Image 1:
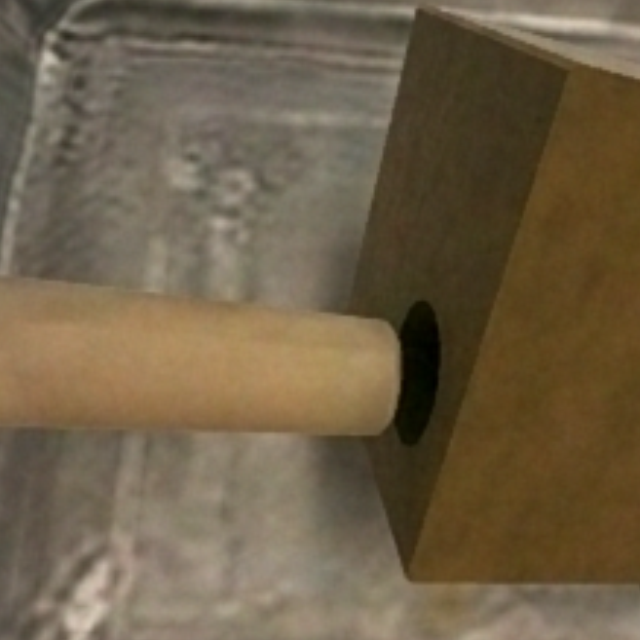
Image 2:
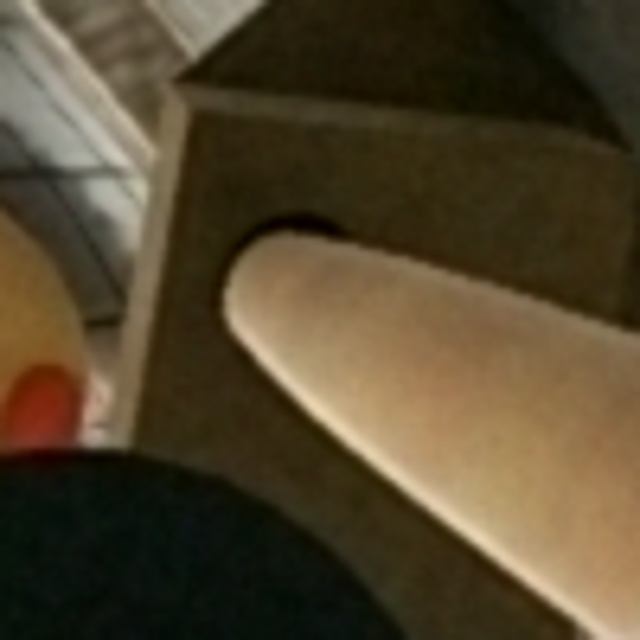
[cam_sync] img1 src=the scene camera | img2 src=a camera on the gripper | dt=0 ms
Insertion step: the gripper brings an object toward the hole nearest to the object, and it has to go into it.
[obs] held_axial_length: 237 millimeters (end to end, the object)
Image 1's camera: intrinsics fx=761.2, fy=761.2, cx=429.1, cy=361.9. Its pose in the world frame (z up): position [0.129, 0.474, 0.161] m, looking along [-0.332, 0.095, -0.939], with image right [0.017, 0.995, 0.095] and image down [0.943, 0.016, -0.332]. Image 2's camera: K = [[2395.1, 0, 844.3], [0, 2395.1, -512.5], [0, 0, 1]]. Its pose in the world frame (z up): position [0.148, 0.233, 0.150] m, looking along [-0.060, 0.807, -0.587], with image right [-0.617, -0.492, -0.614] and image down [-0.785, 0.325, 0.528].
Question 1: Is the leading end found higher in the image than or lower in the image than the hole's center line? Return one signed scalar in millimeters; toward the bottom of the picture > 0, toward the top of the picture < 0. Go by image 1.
+0.8

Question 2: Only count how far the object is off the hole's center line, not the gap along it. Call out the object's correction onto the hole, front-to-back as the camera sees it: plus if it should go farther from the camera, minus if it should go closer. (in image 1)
+1.4 mm

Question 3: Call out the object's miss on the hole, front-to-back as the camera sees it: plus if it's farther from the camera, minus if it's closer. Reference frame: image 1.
-1.4 mm

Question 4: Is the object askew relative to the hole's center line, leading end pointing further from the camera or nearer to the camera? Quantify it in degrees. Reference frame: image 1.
nearer, 4.3°

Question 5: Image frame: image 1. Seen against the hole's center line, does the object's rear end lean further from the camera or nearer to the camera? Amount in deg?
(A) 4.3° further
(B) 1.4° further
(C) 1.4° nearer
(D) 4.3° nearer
A
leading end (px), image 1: (390, 378)
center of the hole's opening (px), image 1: (413, 373)
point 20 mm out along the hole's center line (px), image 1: (218, 352)
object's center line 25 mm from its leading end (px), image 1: (129, 358)
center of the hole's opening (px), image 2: (298, 290)
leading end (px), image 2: (284, 292)
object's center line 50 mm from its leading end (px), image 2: (382, 346)
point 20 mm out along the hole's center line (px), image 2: (319, 321)
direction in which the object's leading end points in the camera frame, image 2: [-0.37, 0.22, 0.90]
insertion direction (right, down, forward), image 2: [-0.31, 0.17, 0.93]
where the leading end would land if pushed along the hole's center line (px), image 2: (282, 288)
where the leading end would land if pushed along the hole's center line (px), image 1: (416, 381)

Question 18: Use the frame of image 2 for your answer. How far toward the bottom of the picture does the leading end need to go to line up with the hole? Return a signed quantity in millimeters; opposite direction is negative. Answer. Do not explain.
+0.3
